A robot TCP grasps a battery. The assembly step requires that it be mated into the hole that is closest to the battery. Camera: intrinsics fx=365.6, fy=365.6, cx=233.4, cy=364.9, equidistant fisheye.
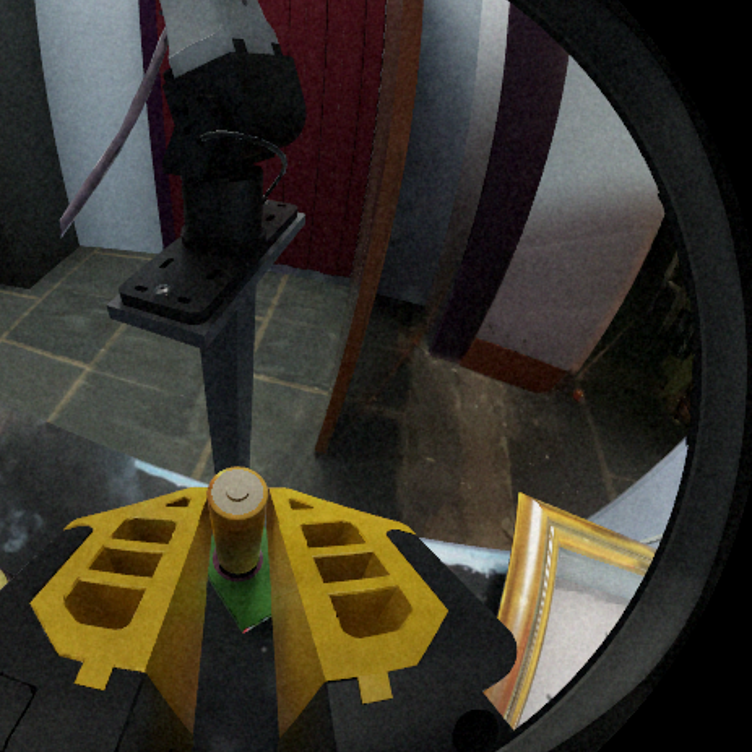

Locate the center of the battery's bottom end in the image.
(238, 555)
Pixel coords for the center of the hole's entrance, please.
(237, 558)
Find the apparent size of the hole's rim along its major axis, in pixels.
43
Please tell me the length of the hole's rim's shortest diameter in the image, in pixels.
40
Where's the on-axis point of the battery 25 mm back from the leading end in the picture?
(237, 529)
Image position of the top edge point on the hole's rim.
(237, 538)
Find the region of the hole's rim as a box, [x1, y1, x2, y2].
[216, 538, 259, 578]
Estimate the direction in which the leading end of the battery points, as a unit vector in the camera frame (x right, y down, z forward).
[0.01, 0.73, 0.68]
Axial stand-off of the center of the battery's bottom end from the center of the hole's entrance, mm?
Unclear when looking along the axis: roughly 0 to 11 mm. A look from the side would settle it.
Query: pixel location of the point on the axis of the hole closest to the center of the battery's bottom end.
(237, 555)
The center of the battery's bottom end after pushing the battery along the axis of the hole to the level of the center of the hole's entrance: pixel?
(238, 557)
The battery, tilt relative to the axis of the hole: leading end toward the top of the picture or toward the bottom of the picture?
down
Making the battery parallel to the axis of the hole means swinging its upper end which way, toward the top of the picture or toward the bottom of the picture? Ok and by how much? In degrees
4 deg down
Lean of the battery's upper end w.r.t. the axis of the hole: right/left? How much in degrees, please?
0 deg
